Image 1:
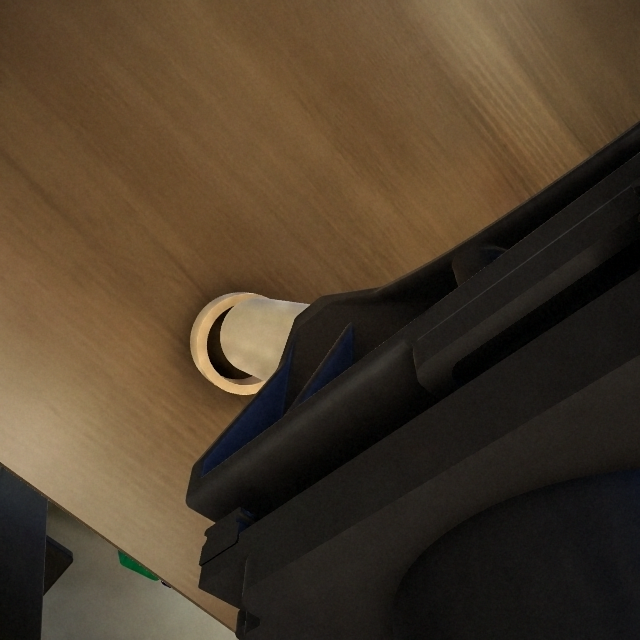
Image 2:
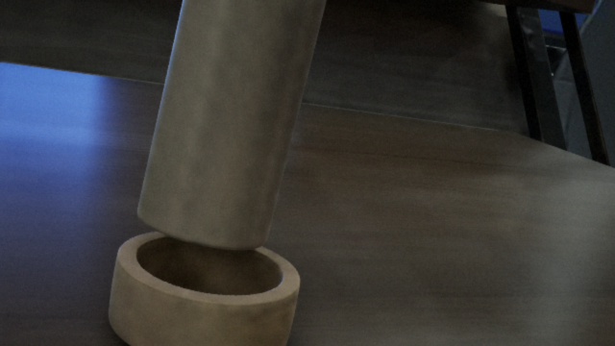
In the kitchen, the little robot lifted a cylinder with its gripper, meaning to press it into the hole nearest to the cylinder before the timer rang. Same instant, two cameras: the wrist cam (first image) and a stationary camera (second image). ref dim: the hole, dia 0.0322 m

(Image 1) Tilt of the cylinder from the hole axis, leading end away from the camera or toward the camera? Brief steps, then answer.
If it were straight, the cylinder would be seen about 17° from end-on
It's seen about 22° from end-on
Its back end leans 22 - 17 = 5° away from the camera, so its leading end points toward the camera
=> Toward

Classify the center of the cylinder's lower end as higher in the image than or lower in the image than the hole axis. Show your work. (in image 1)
Leading end at [256, 335], hole at [248, 344]
Gap along the axis ≈ 6.6 mm
Pushed straight in, it lands at [251, 333]
Its miss has a component of 11.3 px up in the image
Scale that way ≈ 2.53 px/mm
Offset = 11.3 / 2.53 = 4.5 mm
=> Higher

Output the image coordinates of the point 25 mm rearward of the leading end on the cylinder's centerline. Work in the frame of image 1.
[281, 342]

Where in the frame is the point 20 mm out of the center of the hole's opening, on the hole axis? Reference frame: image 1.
[262, 350]

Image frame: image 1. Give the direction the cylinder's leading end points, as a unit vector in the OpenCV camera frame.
[-0.44, -0.09, 0.89]

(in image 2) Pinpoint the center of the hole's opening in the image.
[211, 262]

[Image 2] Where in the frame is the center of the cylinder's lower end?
[202, 227]

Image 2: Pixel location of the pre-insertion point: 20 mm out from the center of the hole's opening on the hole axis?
[227, 176]

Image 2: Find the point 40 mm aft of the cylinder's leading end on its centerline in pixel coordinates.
[244, 51]

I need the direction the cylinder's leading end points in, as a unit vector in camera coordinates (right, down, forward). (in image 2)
[-0.25, 0.96, 0.15]

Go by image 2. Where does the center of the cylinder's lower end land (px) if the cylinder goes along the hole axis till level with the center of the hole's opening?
[197, 255]

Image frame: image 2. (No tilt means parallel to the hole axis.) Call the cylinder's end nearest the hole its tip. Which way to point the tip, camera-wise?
Away from the camera.

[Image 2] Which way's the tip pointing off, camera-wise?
Toward the camera.

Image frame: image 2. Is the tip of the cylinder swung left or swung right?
It's swung left.
